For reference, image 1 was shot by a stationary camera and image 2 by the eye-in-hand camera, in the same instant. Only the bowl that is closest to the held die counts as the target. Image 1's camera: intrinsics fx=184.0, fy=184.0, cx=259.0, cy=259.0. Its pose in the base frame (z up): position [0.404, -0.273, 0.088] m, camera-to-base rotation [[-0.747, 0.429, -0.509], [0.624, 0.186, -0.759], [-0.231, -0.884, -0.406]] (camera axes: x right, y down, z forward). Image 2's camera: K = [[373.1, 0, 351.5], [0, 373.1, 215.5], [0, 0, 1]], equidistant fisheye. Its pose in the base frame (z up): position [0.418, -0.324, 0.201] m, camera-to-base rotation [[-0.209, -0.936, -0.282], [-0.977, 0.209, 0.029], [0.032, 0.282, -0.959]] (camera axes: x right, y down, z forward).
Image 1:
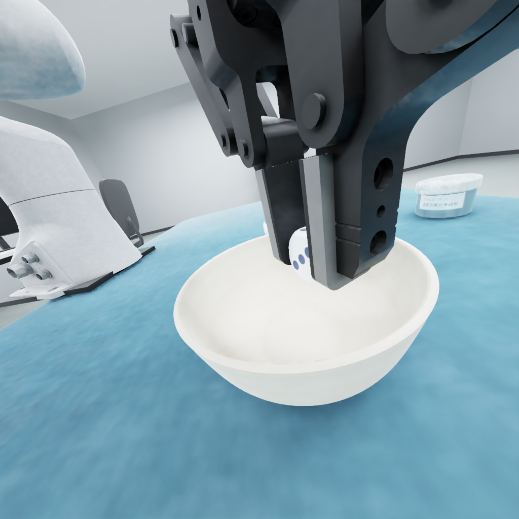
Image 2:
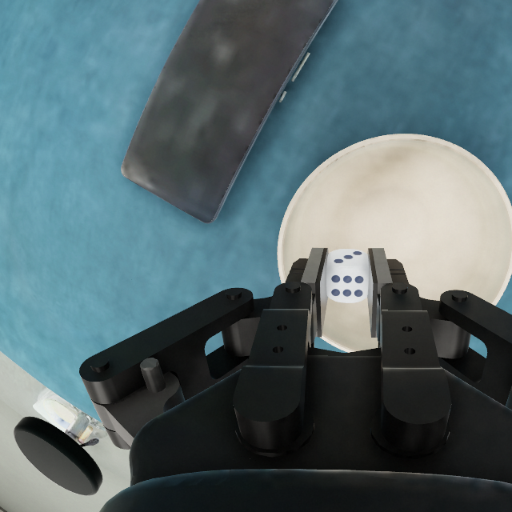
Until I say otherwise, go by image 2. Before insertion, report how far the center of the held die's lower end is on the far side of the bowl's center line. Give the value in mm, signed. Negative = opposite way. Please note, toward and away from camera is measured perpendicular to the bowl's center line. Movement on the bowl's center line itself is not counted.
-6.0
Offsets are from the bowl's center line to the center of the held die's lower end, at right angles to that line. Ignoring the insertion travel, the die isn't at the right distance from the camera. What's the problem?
It's too close to the camera.
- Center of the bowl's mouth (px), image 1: [285, 263]
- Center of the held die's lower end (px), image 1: [321, 273]
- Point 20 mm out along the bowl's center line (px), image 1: [278, 226]
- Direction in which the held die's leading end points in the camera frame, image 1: [0.15, 0.91, 0.39]
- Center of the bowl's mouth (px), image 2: [403, 261]
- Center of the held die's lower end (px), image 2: [347, 265]
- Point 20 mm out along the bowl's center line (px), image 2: [410, 280]
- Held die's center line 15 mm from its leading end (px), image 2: [347, 282]
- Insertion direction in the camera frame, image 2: [-0.03, -0.28, 0.96]
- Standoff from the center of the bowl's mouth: 4.0 mm
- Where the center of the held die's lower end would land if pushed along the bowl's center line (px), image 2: [347, 261]
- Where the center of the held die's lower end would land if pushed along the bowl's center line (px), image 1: [321, 281]
